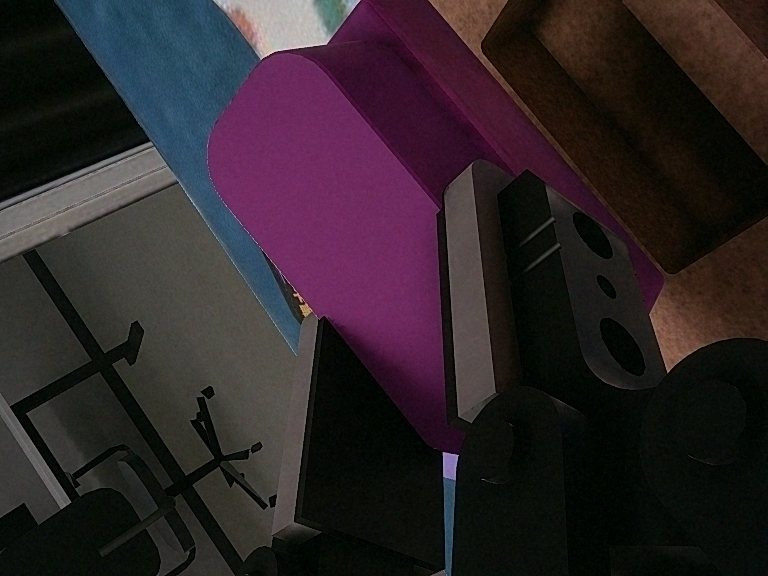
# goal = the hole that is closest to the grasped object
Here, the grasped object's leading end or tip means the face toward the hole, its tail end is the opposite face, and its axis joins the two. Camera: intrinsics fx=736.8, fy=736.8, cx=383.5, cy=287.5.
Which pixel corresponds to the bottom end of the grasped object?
(478, 193)
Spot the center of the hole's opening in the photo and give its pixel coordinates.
(616, 113)
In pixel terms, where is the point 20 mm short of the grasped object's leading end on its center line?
(429, 224)
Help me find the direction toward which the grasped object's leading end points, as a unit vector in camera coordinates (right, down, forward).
[0.48, -0.34, 0.81]
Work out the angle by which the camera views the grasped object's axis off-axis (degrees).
25.8
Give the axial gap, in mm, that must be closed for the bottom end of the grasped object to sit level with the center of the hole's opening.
34.5 mm
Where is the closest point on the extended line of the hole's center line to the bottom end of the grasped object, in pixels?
(499, 185)
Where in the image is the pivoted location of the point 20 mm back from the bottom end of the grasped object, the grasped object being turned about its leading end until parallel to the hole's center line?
(396, 243)
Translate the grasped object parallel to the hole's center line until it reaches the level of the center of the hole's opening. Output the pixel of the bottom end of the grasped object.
(593, 123)
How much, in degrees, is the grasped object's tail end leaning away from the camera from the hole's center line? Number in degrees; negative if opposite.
-24.5
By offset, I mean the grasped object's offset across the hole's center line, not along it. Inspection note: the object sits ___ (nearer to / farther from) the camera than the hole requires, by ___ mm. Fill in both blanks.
Farther from, 5.9 mm
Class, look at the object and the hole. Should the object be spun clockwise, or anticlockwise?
anticlockwise
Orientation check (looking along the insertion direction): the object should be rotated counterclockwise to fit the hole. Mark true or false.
True
